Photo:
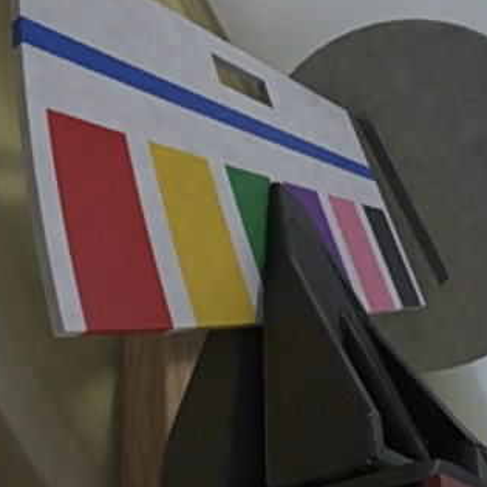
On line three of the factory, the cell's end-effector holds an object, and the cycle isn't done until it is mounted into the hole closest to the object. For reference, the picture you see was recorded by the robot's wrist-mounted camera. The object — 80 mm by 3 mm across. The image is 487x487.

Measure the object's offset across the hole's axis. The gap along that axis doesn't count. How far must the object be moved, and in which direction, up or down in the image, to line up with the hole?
2.2 mm up
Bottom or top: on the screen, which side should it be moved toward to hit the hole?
top
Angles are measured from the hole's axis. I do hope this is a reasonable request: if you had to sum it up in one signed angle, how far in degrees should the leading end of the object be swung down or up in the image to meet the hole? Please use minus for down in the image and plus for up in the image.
+8.4°
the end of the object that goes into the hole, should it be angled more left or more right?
left
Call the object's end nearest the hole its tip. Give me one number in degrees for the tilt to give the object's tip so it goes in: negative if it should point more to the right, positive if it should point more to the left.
+5.6°
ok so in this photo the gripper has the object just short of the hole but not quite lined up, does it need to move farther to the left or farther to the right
farther to the left
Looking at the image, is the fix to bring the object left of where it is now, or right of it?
The fix is to bring it left.
